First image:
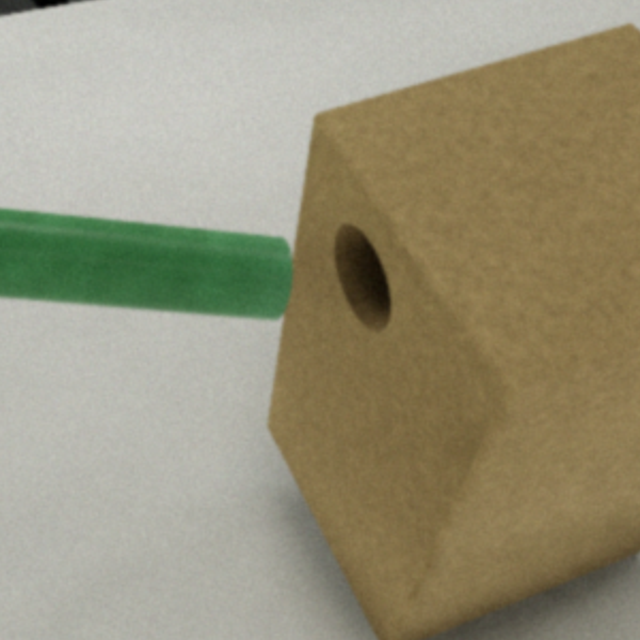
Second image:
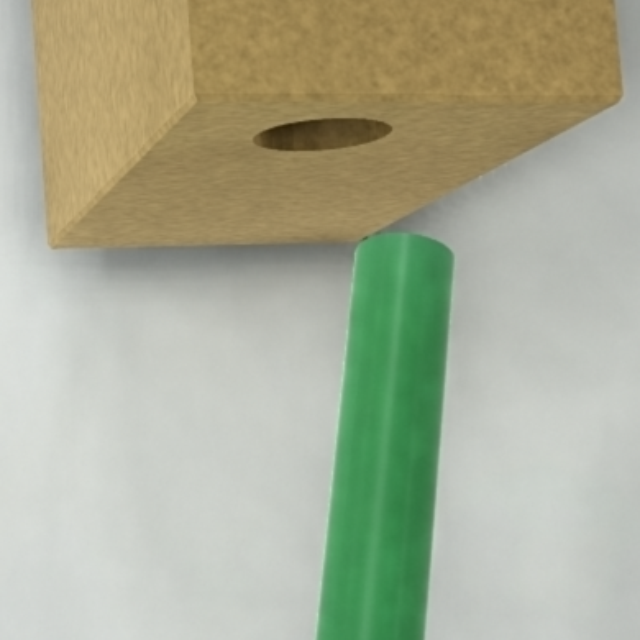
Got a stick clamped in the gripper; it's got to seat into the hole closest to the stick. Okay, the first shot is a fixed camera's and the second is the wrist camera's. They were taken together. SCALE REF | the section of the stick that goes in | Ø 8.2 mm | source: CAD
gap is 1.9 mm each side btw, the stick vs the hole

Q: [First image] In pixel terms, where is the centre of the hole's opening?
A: (361, 277)

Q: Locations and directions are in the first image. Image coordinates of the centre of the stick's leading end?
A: (276, 278)

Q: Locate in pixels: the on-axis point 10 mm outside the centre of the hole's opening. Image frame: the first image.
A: (275, 305)

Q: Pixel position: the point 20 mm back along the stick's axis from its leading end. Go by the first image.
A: (69, 260)

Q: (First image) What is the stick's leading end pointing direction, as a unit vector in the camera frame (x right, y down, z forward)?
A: [0.97, 0.09, 0.20]

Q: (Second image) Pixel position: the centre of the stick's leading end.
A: (405, 257)

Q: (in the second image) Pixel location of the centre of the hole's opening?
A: (322, 135)

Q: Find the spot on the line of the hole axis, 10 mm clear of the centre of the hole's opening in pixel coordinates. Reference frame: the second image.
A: (331, 252)

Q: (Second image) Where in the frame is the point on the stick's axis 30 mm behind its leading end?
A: (369, 621)

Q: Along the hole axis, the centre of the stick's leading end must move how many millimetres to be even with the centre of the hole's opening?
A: 12 mm

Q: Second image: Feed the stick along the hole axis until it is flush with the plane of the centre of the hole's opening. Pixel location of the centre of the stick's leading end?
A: (393, 108)

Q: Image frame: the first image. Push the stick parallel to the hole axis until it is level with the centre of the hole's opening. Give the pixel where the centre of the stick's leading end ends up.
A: (389, 243)

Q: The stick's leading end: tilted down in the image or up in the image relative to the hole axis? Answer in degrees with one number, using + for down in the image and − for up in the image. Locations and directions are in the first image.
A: 21

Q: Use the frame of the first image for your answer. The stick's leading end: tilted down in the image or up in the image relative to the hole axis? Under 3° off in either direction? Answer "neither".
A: down

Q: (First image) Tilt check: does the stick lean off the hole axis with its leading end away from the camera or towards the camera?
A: away

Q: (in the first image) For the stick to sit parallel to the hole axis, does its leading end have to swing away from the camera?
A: no

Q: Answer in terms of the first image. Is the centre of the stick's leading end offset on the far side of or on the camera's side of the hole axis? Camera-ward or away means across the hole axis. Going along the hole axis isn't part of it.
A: camera's side

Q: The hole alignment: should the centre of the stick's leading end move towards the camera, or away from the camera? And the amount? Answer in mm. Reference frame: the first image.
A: away, 9 mm
